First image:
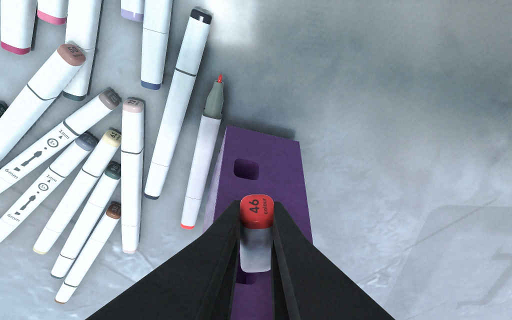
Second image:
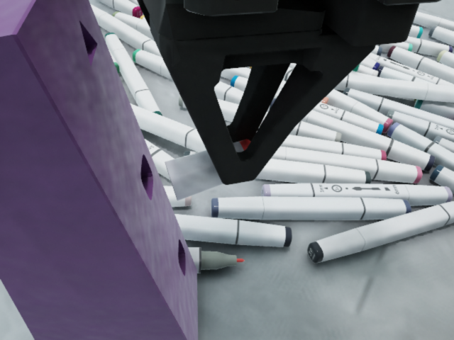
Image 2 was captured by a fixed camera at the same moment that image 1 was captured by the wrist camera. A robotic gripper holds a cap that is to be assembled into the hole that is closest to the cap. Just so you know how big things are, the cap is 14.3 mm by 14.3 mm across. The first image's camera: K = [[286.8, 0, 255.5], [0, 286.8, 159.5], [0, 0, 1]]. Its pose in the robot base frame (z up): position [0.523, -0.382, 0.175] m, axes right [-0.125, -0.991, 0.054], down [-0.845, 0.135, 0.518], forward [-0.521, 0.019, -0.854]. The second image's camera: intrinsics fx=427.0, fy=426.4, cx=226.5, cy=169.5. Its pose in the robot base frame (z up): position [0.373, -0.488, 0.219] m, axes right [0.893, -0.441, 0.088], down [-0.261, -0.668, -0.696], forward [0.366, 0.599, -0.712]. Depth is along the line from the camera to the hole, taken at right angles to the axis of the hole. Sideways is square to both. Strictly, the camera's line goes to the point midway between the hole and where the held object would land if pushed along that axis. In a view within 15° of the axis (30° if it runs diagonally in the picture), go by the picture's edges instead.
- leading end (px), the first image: (255, 257)
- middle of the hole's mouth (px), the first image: (241, 266)
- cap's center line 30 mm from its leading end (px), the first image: (257, 218)
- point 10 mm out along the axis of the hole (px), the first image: (246, 256)
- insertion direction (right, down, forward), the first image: [-0.27, 0.68, 0.68]
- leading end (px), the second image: (170, 181)
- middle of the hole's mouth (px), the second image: (147, 177)
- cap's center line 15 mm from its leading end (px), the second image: (204, 170)
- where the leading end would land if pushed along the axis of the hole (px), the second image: (146, 185)
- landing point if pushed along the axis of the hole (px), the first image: (250, 267)
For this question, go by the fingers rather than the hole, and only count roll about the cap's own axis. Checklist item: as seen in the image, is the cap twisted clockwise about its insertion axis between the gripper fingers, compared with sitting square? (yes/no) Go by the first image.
No
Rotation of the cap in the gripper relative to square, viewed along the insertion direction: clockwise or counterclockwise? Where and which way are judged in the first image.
Counterclockwise
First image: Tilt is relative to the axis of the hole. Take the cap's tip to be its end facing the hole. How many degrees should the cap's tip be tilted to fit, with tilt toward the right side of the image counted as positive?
-14°
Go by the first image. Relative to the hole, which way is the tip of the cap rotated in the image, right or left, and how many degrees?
Right, 14 degrees
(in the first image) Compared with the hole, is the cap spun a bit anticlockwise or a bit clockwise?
anticlockwise
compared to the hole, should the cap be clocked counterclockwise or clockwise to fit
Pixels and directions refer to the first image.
clockwise
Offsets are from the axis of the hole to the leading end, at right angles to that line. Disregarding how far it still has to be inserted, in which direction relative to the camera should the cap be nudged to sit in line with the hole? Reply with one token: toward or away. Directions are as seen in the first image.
toward
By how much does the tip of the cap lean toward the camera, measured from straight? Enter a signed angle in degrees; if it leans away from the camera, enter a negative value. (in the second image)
12°
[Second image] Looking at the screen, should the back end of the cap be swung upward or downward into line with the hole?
downward
